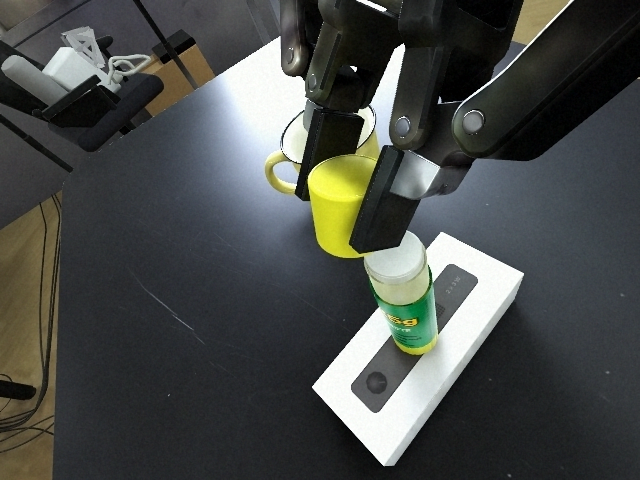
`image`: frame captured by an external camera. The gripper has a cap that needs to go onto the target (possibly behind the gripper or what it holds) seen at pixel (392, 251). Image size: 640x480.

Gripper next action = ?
Swing the cap's top 13° left and 9° closer to the camera, pivoting on its bottom. Shift the cap 14 mm right and 10 mm closer to the camera. Then guide it straight on.
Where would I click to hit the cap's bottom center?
[351, 232]
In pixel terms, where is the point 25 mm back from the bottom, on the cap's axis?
[348, 183]
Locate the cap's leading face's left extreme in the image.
[316, 238]
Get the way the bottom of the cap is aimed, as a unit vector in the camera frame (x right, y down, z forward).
[0.12, 0.71, 0.69]
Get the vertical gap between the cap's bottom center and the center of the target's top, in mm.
9 mm
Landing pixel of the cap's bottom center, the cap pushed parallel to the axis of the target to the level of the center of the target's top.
[356, 243]
